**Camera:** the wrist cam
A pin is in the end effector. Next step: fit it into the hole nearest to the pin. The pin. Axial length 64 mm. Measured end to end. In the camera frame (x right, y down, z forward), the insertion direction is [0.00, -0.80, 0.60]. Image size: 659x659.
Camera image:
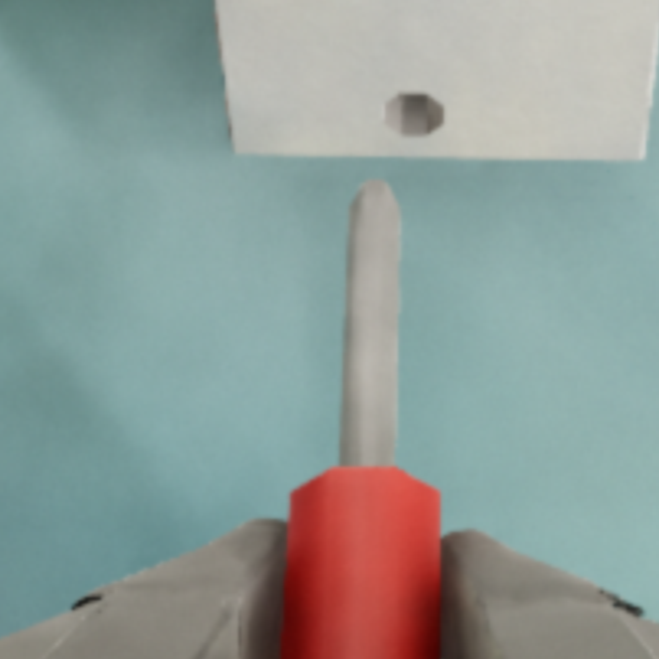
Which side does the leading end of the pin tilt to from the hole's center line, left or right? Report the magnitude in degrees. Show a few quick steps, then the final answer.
Leading end at (375, 185)
50 mm back along its center line: (363, 626)
If it were straight, that would be at (352, 628)
The difference has a component of 10.1 px right
At about 11.94 px/mm, that's 10.1 / 11.94 = 0.8 mm
Its tail end leans asin(0.8 / 50) = 1° that way, so its leading end points left
Final answer: Left, 1 degree

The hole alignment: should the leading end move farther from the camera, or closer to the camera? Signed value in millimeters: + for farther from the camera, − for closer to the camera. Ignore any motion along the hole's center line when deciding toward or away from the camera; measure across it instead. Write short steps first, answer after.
Leading end at (375, 185), hole at (413, 114)
Gap along the axis ≈ 12.7 mm
Pushed straight in, it lands at (379, 93)
Its miss has a component of 19.3 px closer to the camera
Scale that way ≈ 6.78 px/mm
Offset = 19.3 / 6.78 = 2.8 mm
Final answer: +2.8

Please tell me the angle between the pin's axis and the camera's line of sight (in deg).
47 degrees

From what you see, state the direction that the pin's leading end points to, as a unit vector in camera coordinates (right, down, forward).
[-0.02, -0.80, 0.60]

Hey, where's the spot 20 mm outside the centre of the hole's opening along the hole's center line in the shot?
(408, 261)
